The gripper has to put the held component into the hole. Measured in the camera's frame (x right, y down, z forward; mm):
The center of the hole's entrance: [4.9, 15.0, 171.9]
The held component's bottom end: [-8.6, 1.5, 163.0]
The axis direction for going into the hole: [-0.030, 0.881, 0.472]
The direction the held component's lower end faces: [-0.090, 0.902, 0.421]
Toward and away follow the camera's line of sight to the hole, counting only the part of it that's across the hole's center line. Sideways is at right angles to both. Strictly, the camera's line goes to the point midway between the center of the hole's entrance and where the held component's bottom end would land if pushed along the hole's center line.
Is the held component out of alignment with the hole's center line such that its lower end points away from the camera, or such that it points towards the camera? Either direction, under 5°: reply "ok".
ok
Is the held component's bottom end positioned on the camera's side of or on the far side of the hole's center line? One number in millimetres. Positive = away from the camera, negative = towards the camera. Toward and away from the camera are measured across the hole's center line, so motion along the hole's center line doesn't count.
-1
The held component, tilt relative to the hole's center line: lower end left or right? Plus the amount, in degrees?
left, 3°
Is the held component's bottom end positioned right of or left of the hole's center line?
left
